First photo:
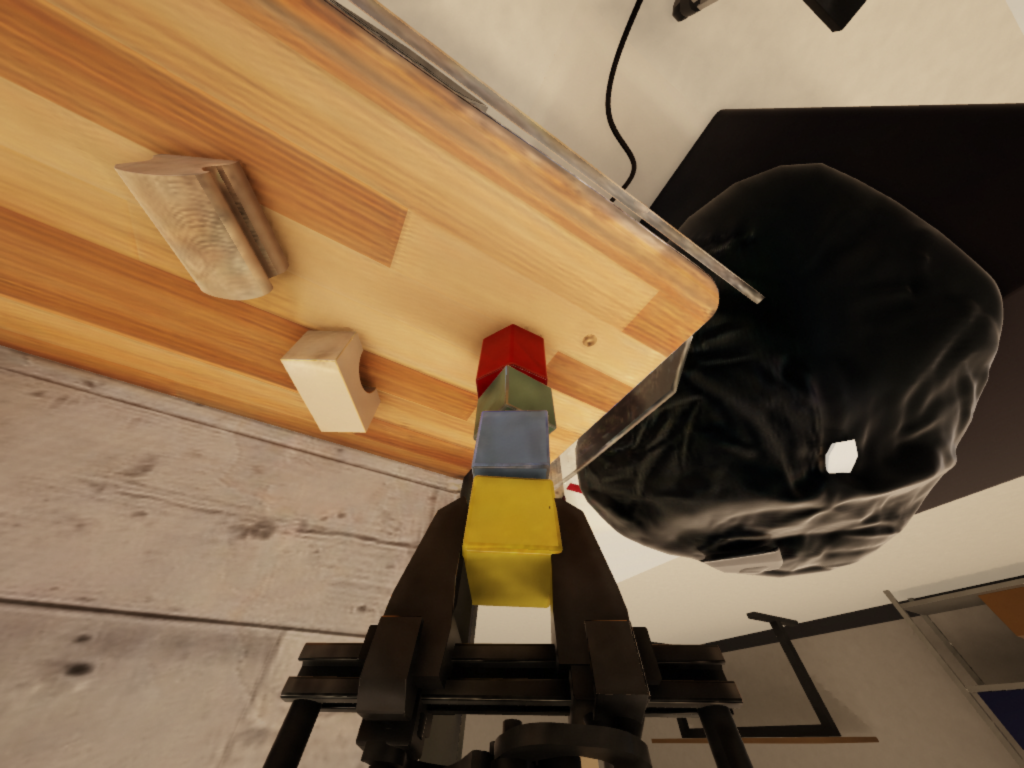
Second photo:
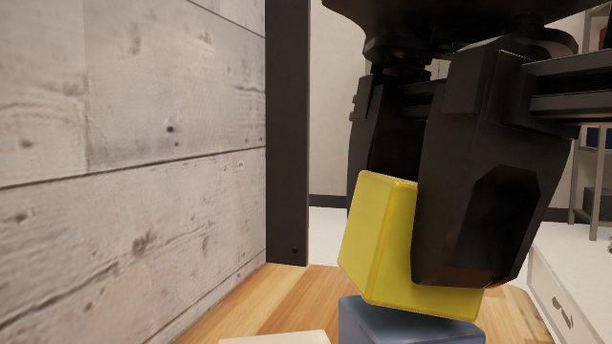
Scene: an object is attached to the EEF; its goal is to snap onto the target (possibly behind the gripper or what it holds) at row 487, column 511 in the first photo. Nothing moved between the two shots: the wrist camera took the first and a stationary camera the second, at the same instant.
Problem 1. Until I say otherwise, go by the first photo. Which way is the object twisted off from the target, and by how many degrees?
Clockwise, 5°
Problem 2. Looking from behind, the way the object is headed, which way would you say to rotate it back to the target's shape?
Counterclockwise.
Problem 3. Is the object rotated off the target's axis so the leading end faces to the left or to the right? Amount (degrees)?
0°
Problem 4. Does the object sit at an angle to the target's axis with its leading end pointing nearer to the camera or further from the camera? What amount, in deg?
Further, 14°
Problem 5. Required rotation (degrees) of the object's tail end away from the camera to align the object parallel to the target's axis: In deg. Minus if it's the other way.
14
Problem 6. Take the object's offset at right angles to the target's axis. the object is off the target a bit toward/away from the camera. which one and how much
away, 2.0 mm
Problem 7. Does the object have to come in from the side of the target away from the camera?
Yes
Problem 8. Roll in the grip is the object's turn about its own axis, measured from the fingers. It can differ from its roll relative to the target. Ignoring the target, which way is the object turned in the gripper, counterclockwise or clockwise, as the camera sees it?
It's turned clockwise in the gripper.
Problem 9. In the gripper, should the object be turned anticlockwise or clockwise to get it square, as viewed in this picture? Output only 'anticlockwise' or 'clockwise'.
anticlockwise
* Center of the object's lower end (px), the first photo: (510, 503)
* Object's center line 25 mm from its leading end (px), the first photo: (510, 567)
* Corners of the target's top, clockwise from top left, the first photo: (470, 466), (551, 465), (546, 505), (477, 506)
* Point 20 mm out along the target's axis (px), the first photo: (511, 540)
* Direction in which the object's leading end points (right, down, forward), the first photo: [-0.01, -0.46, 0.89]
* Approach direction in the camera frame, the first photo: [-0.01, -0.66, 0.75]
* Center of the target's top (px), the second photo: (405, 311)
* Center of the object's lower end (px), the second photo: (399, 292)
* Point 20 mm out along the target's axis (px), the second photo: (408, 239)
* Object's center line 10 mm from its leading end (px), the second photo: (408, 256)
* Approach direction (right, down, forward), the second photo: [-0.01, 0.99, 0.12]
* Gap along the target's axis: 5.6 mm
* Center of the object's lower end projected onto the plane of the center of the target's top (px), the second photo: (398, 312)
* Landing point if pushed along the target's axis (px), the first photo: (510, 490)
